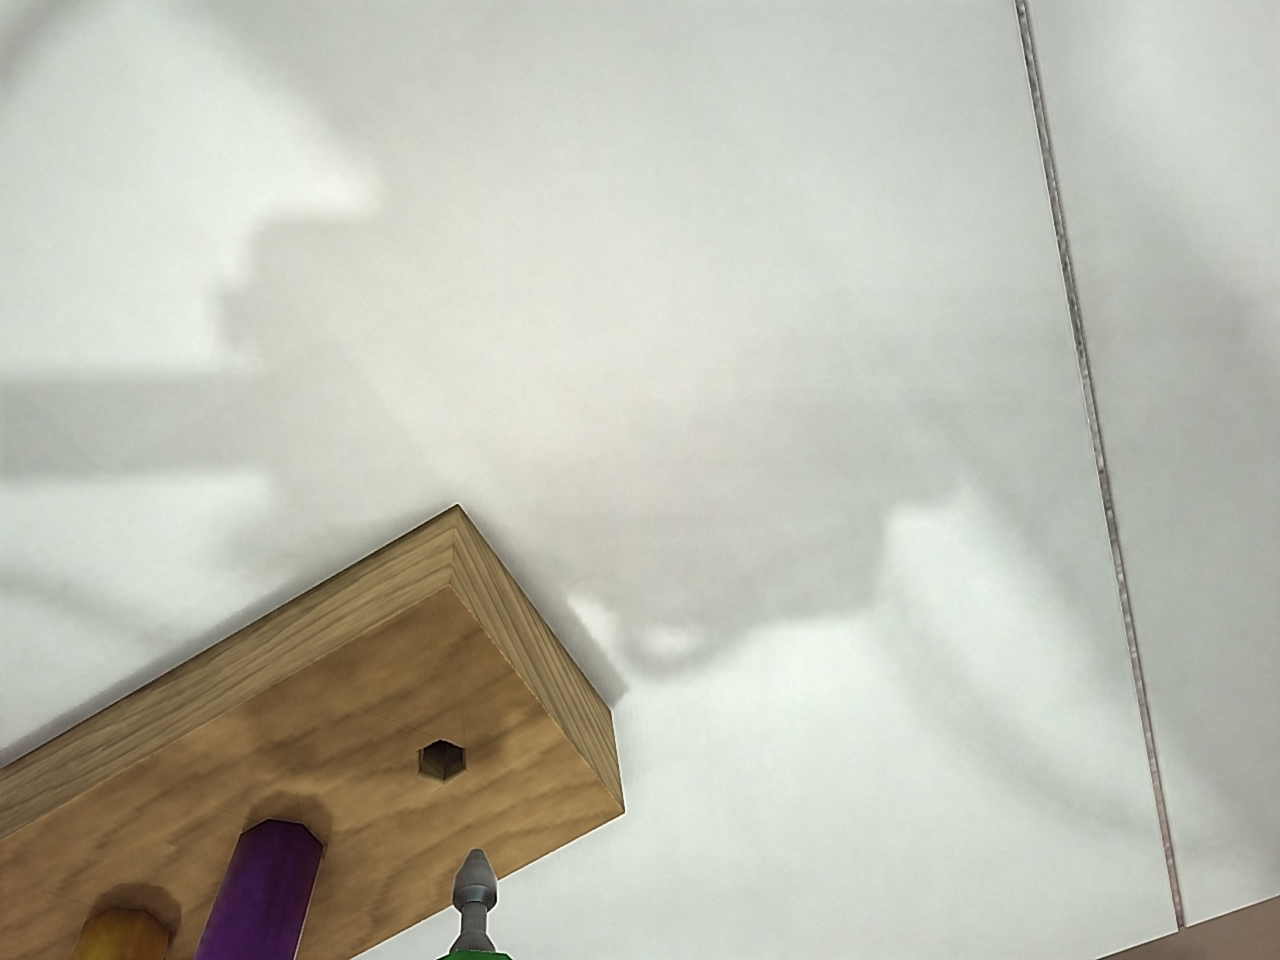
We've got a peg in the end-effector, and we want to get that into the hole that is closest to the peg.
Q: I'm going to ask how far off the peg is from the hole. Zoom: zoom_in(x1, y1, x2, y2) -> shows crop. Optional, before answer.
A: zoom_in(250, 490, 720, 960)
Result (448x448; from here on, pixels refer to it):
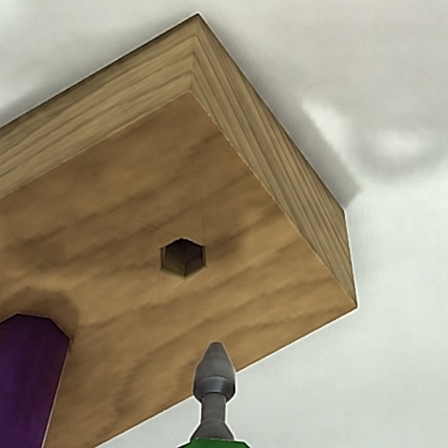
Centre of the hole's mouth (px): (182, 259)
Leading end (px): (216, 345)
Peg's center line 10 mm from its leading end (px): (212, 421)
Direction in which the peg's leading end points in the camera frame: [-0.10, -0.50, 0.86]
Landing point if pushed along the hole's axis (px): (221, 208)
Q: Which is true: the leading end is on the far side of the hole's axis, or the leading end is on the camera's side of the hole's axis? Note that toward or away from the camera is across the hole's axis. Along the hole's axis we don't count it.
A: Camera's side
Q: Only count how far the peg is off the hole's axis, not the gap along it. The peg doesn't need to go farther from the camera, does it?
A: Yes, it does.
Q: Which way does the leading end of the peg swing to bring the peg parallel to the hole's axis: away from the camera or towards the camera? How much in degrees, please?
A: Away, 6°
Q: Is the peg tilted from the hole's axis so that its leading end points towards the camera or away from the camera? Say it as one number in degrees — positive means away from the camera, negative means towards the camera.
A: -6
